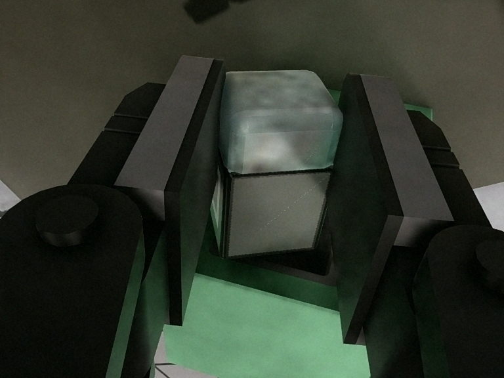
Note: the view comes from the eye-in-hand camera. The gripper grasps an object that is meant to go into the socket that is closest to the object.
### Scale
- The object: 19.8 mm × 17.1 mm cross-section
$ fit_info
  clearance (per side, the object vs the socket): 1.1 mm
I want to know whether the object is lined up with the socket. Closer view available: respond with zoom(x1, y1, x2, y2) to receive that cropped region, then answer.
zoom(40, 78, 340, 378)
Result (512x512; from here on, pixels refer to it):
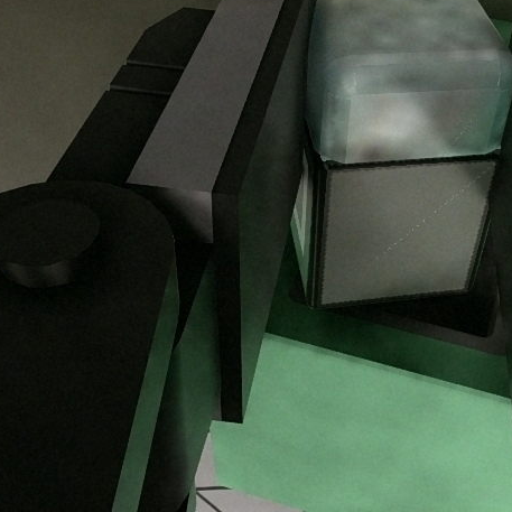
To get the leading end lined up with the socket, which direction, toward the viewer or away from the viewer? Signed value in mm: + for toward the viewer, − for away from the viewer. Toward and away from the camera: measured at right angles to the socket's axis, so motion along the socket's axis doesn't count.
-1.9
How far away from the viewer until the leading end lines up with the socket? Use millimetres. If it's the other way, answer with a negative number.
1.9
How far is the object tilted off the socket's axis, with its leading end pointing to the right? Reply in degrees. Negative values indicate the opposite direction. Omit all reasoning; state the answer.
-1
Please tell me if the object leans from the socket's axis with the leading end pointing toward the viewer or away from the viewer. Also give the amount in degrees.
Toward, 1°
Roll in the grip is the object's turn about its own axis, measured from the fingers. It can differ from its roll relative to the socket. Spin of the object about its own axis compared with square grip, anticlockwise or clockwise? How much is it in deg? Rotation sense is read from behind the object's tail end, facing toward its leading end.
Anticlockwise, 16°
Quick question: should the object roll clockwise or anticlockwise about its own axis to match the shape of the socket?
Clockwise
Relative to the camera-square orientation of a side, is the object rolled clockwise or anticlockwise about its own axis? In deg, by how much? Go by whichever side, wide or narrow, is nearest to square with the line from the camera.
Anticlockwise, 19°
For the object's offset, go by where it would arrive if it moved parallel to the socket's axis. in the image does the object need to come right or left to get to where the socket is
right
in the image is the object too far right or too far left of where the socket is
too far left
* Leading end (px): x=376, y=252
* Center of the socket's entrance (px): x=417, y=257
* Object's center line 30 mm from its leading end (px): x=406, y=39
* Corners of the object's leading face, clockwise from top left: x=286, y=213, x=434, y=201, x=473, y=296, x=307, y=314
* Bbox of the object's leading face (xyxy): [286, 201, 473, 314]
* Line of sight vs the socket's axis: 43°
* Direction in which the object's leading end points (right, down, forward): [-0.09, 0.75, 0.66]
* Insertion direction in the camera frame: [-0.06, 0.74, 0.67]
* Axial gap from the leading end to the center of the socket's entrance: 1.9 mm
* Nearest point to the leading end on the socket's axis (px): x=418, y=247
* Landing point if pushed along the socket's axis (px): x=375, y=263
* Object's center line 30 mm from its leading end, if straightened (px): x=398, y=41
